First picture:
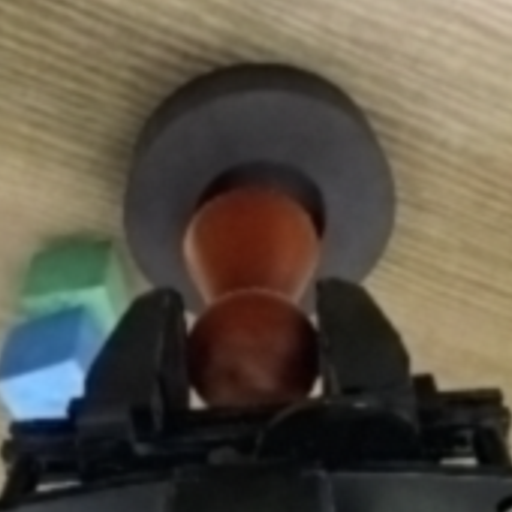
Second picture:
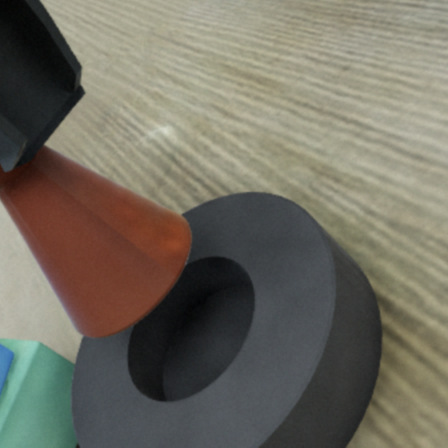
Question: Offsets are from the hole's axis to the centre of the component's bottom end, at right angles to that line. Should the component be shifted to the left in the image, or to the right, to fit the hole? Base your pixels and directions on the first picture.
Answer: It should be shifted to the right.
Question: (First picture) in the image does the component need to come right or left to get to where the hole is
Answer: right
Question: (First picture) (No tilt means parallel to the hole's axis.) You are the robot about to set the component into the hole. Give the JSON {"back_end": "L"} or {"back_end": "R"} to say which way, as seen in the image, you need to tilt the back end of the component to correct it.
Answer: {"back_end": "R"}
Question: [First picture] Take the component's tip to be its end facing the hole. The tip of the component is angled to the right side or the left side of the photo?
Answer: It is angled to the right side.
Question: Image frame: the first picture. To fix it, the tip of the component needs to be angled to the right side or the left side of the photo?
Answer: It needs to be angled to the left side.
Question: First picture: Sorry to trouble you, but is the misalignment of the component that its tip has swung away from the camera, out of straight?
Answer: Yes
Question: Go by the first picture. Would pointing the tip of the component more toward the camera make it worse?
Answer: No
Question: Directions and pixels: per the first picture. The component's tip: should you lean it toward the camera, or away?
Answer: toward
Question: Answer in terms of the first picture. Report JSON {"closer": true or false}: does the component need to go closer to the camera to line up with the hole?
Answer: {"closer": false}
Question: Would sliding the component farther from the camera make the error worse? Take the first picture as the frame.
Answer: No
